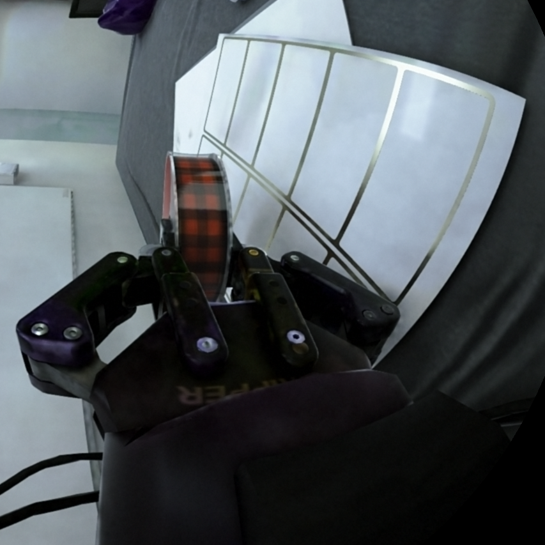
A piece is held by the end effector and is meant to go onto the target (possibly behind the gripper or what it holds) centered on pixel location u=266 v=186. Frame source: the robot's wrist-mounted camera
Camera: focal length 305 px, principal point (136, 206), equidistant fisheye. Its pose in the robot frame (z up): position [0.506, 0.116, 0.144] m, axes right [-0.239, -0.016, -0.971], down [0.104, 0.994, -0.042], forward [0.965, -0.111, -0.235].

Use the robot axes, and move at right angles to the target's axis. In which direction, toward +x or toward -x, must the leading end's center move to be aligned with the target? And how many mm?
+x, 7.3 mm
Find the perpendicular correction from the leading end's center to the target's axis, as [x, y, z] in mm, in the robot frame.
[7.3, -34.3, 0.0]
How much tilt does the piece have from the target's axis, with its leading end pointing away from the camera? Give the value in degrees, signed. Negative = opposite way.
-15
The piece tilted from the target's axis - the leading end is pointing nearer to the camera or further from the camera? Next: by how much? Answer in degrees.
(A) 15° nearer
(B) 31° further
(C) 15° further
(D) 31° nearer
A
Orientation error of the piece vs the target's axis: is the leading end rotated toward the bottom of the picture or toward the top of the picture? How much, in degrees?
up, 1°
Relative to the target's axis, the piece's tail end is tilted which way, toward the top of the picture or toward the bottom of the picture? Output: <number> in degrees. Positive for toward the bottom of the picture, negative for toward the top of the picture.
+1
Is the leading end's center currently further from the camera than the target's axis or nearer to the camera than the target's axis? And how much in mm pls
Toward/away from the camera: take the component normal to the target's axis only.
nearer, 11.6 mm
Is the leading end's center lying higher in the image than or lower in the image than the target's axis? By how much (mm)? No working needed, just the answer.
lower, 33.1 mm
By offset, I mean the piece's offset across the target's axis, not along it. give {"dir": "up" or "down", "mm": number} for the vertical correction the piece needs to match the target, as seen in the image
{"dir": "up", "mm": 33.1}
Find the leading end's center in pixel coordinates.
(211, 233)
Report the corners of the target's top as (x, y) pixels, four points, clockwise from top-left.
(218, 33), (526, 98), (294, 436), (177, 213)
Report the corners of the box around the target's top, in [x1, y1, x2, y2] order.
[177, 33, 526, 436]
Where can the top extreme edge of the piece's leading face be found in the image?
(213, 153)
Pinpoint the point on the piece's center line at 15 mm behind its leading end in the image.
(187, 232)
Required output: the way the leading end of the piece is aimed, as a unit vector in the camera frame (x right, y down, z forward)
[1.00, 0.03, -0.02]
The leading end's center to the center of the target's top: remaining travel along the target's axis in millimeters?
50.6 mm
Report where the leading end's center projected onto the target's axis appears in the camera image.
(205, 180)
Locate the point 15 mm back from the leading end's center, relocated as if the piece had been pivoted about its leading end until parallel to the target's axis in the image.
(188, 233)
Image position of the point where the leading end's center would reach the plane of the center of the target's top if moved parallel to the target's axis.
(274, 233)
